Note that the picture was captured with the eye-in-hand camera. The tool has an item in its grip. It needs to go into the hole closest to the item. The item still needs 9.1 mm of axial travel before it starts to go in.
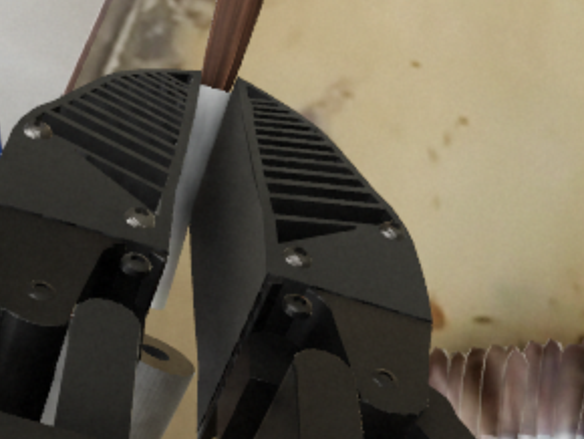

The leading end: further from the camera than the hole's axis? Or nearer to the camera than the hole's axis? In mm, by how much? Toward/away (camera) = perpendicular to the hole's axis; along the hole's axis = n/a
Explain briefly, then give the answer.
Leading end at [152, 305], hole at [155, 352]
Gap along the axis ≈ 9.1 mm
Pushed straight in, it lands at [131, 348]
Its miss has a component of 6.8 px nearer to the camera
Scale that way ≈ 1.72 px/mm
Offset = 6.8 / 1.72 = 4.0 mm
Answer: 4.0 mm nearer
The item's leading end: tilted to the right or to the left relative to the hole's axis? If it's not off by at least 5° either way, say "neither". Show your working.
Leading end at [152, 305]
50 mm back along its center line: [230, 31]
If it were straight, that would be at [275, 49]
The difference has a component of 48.7 px to the left
At about 5.89 px/mm, that's 48.7 / 5.89 = 8.3 mm
Its back end leans asin(8.3 / 50) = 10° that way, so its leading end points to the right
Answer: Right
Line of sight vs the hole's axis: 72°
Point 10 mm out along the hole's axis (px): [178, 305]
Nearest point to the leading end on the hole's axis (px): [176, 310]
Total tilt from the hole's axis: 10°
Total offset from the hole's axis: 5.8 mm
